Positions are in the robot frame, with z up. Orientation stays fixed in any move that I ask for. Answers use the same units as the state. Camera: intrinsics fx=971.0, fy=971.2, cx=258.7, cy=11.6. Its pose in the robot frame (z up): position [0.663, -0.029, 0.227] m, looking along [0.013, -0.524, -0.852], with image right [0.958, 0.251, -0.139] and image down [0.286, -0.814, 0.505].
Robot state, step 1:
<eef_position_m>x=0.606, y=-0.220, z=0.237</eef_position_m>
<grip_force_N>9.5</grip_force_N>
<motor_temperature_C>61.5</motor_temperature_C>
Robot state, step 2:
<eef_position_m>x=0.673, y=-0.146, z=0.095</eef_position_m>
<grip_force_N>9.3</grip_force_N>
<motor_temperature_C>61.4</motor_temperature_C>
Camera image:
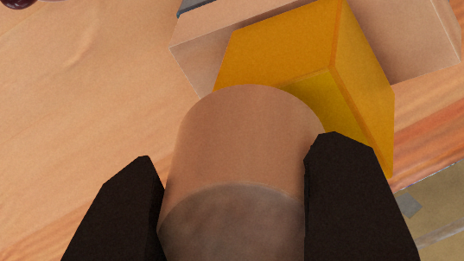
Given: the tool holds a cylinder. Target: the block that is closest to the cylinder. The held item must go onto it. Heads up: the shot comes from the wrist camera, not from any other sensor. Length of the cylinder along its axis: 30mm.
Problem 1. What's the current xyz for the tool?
x=0.673, y=-0.146, z=0.095
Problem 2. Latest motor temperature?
61.4 C
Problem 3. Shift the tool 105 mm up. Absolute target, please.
x=0.673, y=-0.146, z=0.200
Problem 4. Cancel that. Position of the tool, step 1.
x=0.606, y=-0.220, z=0.237
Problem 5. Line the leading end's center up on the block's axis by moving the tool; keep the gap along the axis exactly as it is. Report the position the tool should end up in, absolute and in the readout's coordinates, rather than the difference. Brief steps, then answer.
Now at x=0.673, y=-0.146, z=0.095
Move by x=0.009, y=-0.002, z=0.000
x: 0.673 + 0.009 = 0.682
y: -0.146 - 0.002 = -0.148
z: 0.095 + 0.000 = 0.095
So: x=0.682, y=-0.148, z=0.095
